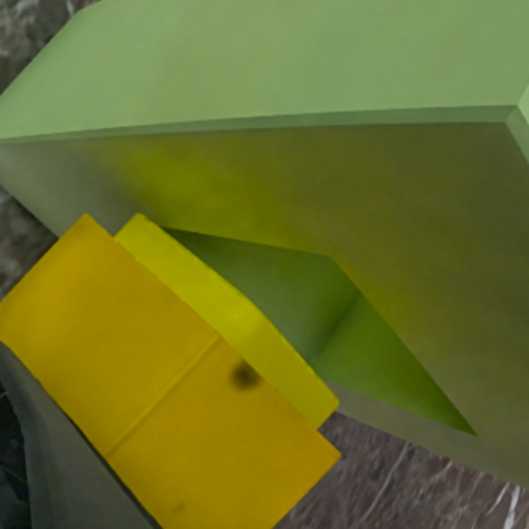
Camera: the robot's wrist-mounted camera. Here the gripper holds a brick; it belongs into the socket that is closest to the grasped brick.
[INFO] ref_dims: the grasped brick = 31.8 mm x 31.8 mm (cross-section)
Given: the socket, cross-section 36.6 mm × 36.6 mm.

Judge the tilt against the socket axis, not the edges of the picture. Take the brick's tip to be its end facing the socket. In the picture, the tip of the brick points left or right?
right
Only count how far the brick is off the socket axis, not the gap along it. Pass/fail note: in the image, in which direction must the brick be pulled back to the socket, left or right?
Right
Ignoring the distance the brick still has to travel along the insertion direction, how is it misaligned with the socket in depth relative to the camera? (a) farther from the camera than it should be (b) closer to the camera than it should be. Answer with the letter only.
b
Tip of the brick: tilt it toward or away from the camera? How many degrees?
Away, 9°
